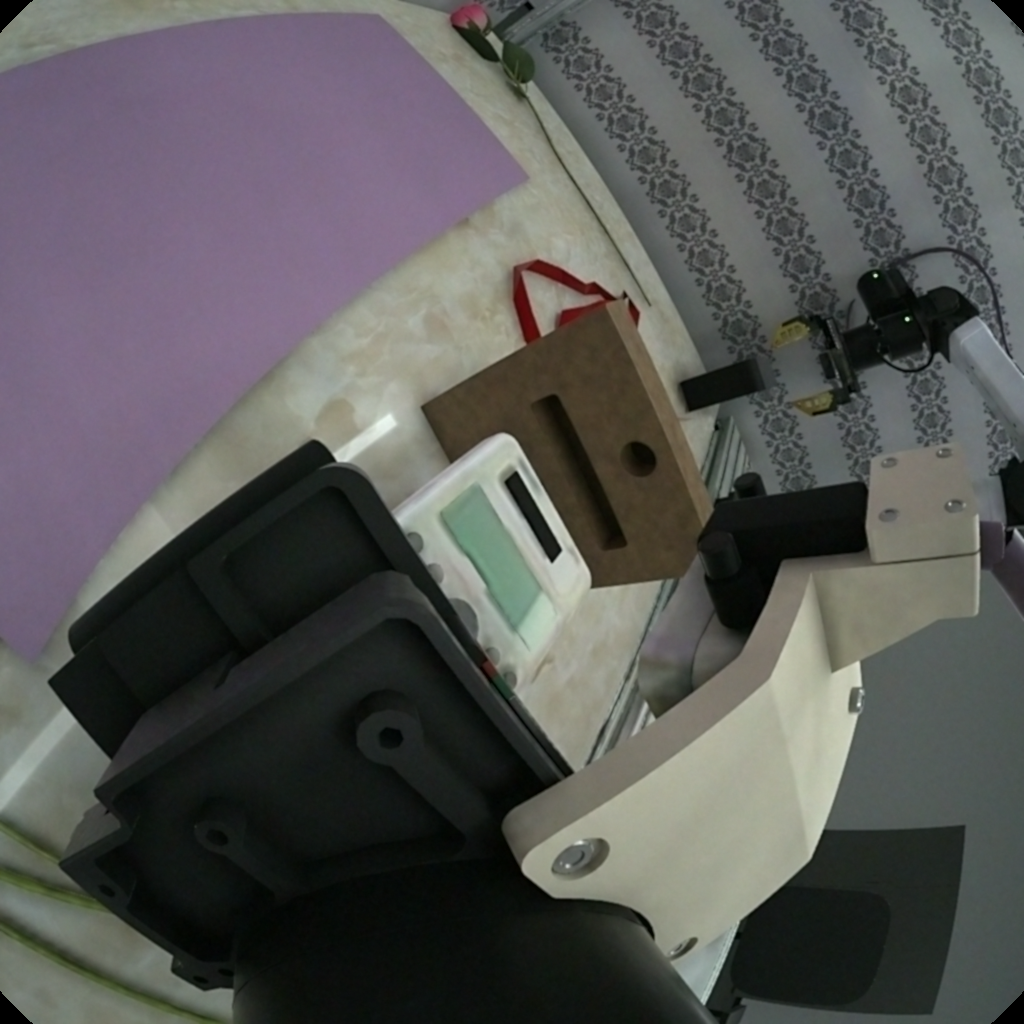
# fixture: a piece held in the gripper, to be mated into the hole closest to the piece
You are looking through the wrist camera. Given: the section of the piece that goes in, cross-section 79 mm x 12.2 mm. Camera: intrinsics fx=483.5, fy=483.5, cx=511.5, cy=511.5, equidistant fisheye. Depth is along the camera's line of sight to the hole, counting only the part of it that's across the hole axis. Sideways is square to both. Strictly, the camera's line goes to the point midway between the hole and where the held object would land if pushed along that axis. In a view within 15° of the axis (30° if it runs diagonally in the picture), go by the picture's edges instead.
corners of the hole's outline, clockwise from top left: (528, 404), (556, 391), (629, 546), (601, 551)
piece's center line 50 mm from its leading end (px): (480, 583)
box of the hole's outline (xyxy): [528, 391, 629, 551]
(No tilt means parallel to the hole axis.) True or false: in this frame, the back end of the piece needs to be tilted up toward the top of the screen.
True
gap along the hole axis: 37.2 mm
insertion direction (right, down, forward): [0.54, -0.47, 0.70]
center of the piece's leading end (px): (546, 510)
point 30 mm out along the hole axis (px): (551, 505)
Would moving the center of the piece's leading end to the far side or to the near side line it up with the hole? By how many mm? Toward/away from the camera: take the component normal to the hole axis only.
far side, 2.2 mm
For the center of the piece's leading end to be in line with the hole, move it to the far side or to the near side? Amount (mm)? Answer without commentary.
far side, 2.2 mm
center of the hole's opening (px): (580, 476)
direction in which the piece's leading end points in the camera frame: [0.52, -0.52, 0.68]
